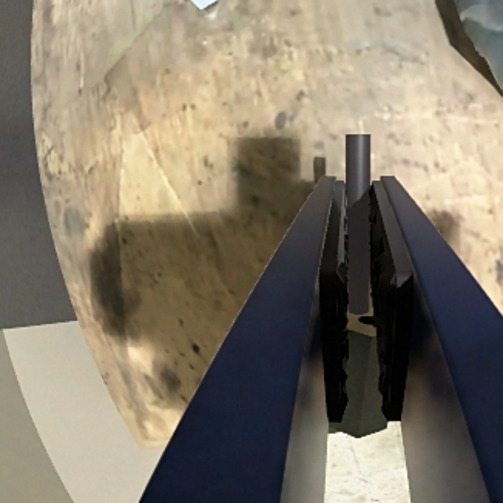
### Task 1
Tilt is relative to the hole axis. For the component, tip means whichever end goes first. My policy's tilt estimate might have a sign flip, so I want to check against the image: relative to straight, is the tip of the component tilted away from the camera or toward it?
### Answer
The tip is tilted away from the camera.

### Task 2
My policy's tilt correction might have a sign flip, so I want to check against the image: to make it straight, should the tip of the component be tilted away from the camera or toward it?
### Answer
The tip should be tilted toward the camera.

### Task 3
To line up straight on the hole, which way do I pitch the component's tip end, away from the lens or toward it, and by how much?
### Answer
Toward the lens, 8°

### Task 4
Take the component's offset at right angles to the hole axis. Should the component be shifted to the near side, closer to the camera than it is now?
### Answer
No

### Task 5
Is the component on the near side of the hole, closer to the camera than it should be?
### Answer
Yes

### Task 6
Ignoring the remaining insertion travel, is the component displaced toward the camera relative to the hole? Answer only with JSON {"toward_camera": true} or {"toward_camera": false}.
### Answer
{"toward_camera": true}

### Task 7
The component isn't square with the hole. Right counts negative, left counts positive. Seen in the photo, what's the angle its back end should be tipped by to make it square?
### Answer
-6°

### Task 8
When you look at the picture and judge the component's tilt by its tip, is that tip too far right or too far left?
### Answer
The tip is too far right.

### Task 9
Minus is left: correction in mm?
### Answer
3.2 mm

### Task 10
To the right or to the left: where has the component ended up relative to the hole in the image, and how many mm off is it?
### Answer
To the left, 3.2 mm
